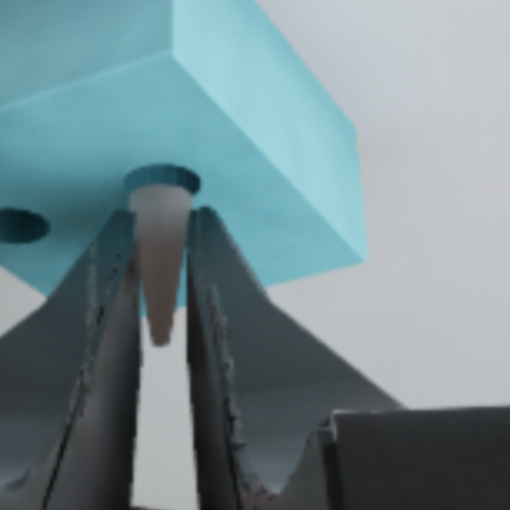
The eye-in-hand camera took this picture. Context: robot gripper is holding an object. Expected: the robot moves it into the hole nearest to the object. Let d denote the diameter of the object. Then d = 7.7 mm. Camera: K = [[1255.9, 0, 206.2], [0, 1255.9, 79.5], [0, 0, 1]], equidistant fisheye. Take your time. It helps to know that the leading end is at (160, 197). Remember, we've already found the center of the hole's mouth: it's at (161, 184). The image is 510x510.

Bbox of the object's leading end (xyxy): [129, 184, 191, 210]
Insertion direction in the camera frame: [-0.02, -0.82, 0.58]
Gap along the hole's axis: 1.9 mm
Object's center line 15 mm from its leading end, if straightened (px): (160, 308)
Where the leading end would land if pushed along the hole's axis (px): (160, 184)
